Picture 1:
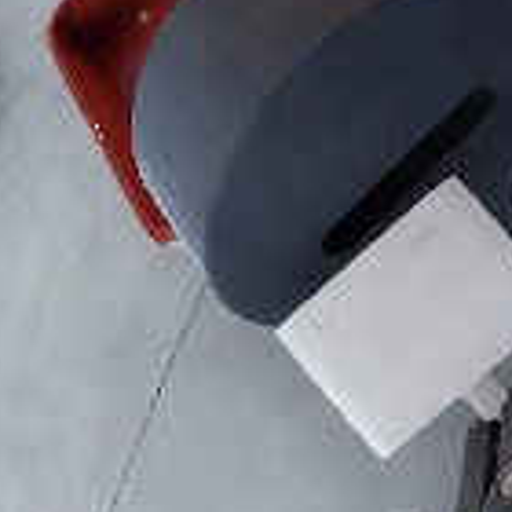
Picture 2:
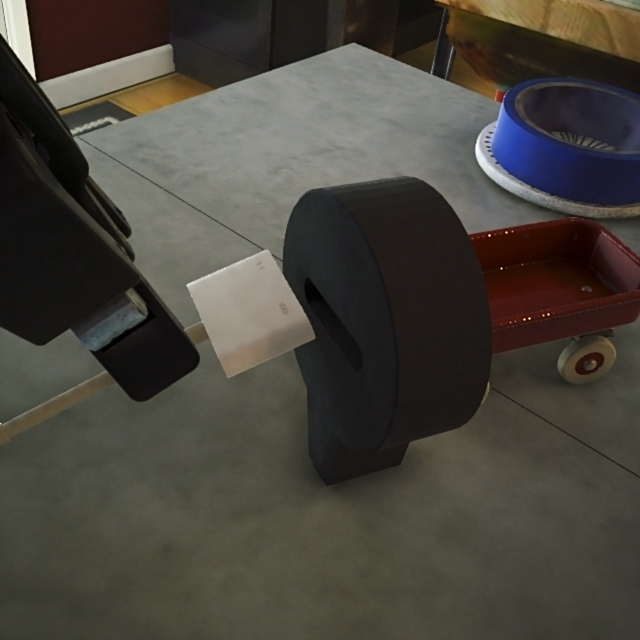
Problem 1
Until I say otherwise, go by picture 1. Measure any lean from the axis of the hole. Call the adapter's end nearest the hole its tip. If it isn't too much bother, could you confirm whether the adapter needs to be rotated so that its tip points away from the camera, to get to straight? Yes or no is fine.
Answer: Yes
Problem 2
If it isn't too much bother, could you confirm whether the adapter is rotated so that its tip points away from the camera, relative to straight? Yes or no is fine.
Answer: No
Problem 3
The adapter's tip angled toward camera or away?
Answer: toward
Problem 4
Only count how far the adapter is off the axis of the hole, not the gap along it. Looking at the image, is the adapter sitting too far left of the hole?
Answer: Yes
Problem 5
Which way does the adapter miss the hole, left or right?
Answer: left
